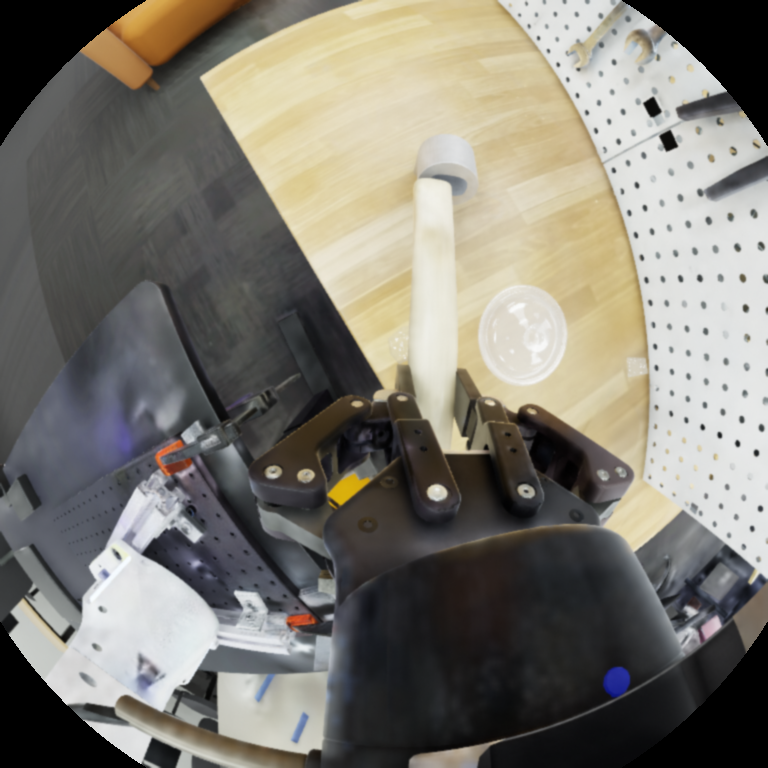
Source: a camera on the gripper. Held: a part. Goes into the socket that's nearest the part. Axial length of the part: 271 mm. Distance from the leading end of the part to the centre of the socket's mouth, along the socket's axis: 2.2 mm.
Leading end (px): (432, 186)
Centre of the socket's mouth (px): (447, 185)
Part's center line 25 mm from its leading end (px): (432, 211)
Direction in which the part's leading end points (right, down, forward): [0.06, -0.99, 0.15]
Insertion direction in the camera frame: [0.08, -0.98, 0.20]
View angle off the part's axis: 45 deg
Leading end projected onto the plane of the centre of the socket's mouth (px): (432, 184)

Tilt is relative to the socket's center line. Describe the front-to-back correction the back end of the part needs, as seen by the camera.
Leaning toward the camera

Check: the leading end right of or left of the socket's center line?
Left

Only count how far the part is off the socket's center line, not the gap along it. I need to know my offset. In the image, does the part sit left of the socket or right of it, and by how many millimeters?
Left of it, 11 mm

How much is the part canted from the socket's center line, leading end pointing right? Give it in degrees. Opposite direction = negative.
-1
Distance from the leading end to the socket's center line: 11 mm
